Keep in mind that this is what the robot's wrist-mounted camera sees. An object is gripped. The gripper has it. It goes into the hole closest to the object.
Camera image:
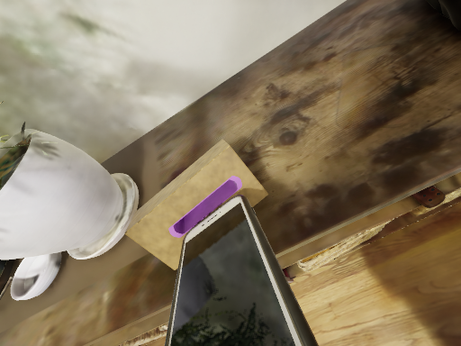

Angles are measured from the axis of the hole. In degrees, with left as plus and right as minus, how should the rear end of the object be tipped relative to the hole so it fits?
-4°
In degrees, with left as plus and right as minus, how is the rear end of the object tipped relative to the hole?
+4°
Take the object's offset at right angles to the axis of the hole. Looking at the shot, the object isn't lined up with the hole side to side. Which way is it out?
Right
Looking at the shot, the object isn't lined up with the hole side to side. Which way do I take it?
Left
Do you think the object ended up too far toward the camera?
No
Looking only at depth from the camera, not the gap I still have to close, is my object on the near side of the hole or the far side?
It's on the far side.
